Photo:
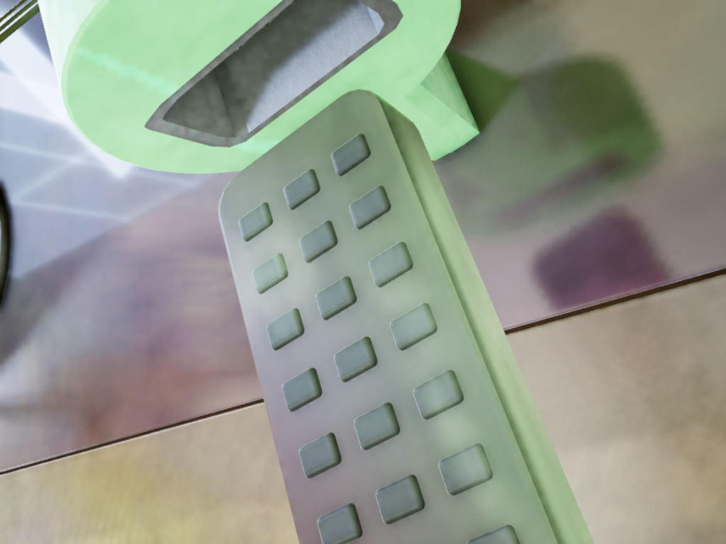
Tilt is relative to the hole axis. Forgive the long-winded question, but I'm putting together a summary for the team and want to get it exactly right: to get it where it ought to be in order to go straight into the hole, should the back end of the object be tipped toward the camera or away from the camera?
Away

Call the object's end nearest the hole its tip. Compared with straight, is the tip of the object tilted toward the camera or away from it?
The tip is tilted 11° away from the camera.

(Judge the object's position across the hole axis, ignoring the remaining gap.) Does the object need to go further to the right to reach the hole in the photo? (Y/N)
N

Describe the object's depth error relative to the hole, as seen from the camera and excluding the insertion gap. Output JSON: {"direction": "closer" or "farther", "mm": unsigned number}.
{"direction": "farther", "mm": 4.1}

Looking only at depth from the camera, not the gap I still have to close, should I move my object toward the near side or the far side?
Toward the near side.

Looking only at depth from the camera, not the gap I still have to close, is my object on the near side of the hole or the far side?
It's on the far side.

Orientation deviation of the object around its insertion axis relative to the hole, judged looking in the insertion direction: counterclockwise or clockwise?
clockwise
